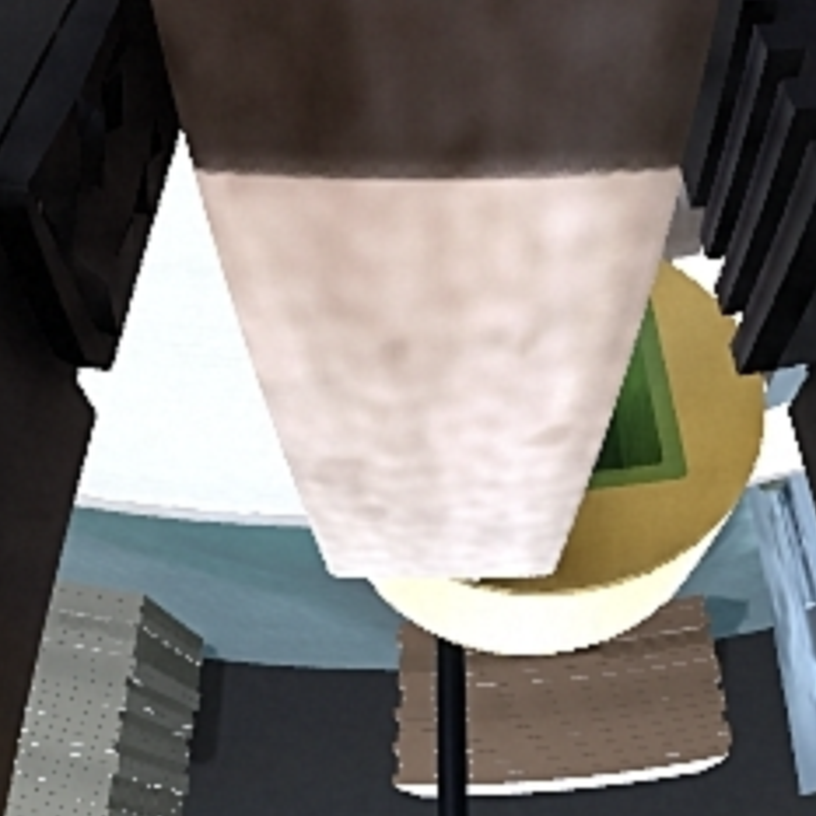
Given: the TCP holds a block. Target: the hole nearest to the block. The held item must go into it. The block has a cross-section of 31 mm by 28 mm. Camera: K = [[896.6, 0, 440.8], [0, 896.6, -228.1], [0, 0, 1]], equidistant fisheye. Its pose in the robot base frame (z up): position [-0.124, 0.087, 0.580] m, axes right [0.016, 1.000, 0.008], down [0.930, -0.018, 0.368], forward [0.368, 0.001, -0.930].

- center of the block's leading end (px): x=441, y=496
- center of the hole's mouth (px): x=544, y=392
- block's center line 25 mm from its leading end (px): x=440, y=433
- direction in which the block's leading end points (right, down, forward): [0.00, 0.92, 0.40]
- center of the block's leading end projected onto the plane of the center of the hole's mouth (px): x=442, y=517
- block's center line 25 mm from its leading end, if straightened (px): x=437, y=428
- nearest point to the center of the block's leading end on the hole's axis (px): x=547, y=366
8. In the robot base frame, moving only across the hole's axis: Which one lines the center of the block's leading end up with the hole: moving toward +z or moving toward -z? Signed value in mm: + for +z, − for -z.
-23.7
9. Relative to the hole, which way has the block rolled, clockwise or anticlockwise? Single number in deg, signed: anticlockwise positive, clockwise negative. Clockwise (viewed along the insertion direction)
0
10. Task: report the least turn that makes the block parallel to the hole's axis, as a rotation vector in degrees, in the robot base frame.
[0, -2, 1]
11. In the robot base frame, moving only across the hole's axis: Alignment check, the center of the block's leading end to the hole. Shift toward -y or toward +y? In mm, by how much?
+y, 17.5 mm
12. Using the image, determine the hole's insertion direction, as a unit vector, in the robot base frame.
[1.00, 0.00, 0.00]
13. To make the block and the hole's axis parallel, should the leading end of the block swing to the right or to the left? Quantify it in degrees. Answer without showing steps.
right, 1°
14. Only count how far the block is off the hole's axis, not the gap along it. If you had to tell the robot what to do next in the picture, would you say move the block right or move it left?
I'd say move it right.
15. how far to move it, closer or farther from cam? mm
farther, 25.4 mm
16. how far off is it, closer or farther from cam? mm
closer, 25.4 mm
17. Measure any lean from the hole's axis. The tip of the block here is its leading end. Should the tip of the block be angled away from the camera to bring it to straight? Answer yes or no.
no
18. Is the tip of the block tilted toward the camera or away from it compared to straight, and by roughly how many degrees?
Away from the camera, 2°
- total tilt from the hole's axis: 2°
